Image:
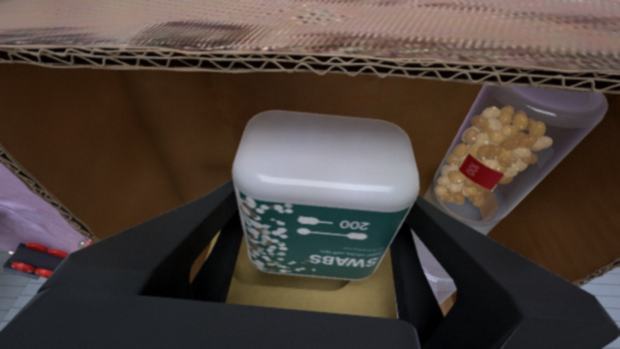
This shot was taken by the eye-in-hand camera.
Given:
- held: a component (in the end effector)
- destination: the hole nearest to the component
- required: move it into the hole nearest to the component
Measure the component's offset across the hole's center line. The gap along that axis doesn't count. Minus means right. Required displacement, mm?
11.0 mm
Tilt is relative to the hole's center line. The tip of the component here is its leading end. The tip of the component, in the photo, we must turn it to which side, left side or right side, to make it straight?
right
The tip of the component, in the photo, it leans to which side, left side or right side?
left
